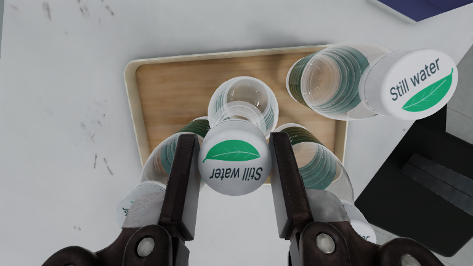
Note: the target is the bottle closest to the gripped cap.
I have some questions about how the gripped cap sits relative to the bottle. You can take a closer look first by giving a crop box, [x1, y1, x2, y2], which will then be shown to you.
[170, 80, 290, 200]
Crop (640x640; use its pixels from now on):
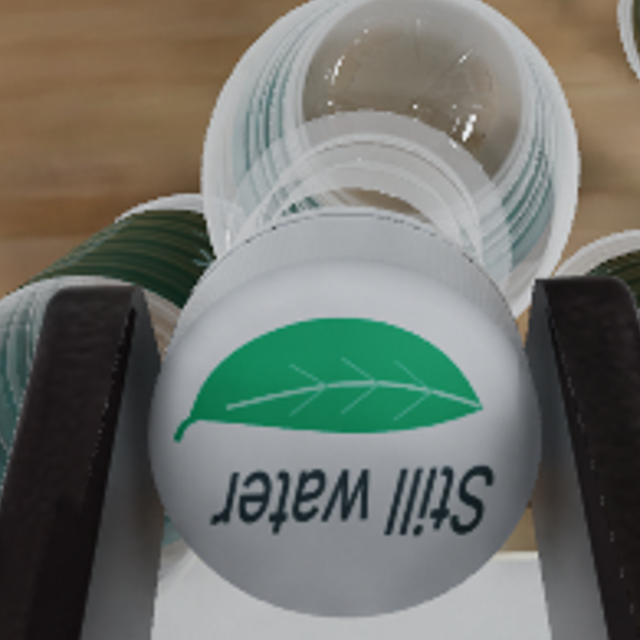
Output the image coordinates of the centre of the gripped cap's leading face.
[347, 376]
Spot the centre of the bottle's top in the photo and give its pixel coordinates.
[352, 299]
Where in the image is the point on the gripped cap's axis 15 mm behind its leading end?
[344, 448]
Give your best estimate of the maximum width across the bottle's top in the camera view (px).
265 px
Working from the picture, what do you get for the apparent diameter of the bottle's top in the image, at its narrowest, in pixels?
251 px
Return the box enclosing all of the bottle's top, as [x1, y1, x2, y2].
[221, 168, 485, 422]
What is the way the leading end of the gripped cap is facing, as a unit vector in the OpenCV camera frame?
[0.01, -0.29, 0.96]
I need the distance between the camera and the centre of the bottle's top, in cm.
10.0 cm
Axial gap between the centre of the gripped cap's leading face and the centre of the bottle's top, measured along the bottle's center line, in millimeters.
5.2 mm
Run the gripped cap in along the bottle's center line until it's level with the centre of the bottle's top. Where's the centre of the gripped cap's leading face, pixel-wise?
[351, 357]
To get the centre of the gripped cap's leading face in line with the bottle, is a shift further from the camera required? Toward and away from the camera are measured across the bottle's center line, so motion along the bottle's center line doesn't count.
no
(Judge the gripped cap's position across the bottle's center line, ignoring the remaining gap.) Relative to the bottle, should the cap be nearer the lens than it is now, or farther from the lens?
Nearer
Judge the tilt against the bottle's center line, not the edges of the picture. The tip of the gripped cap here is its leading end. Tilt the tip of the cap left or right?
Right
